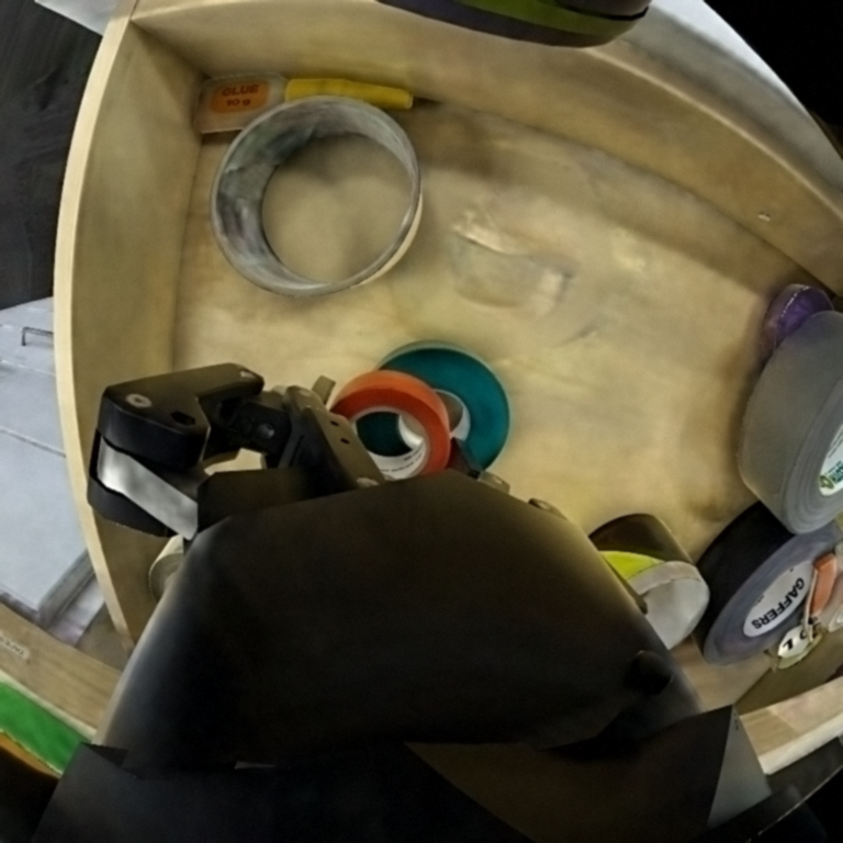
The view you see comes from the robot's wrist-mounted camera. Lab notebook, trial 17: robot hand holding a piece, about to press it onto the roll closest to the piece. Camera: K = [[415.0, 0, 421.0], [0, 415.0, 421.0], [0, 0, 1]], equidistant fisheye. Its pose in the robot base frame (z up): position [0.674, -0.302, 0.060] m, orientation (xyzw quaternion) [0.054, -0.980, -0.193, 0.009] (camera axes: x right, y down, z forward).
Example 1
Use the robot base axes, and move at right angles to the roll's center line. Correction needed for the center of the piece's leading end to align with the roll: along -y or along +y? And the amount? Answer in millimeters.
2 mm +y
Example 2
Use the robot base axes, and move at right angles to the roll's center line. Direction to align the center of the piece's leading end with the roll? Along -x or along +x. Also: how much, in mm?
20 mm -x
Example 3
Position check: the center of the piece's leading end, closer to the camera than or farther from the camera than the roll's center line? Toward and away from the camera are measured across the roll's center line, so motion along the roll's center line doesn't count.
closer
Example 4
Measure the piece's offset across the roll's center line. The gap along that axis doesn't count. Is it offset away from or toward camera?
Toward
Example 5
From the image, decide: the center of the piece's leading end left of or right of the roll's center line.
left
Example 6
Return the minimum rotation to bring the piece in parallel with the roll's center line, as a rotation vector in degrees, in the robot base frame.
[5, 0, 0]
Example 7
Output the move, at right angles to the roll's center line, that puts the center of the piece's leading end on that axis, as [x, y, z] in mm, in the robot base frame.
[-20.3, 2.0, 0.0]
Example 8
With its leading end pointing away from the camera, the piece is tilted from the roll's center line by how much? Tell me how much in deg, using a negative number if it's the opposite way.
-5
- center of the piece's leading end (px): [388, 425]
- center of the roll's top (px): [433, 424]
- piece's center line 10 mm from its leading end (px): [386, 436]
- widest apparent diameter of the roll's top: 154 px
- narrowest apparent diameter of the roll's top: 143 px
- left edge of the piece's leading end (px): [329, 421]
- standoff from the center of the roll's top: 11 mm
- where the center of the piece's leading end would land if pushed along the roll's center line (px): [390, 416]
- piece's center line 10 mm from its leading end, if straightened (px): [386, 434]
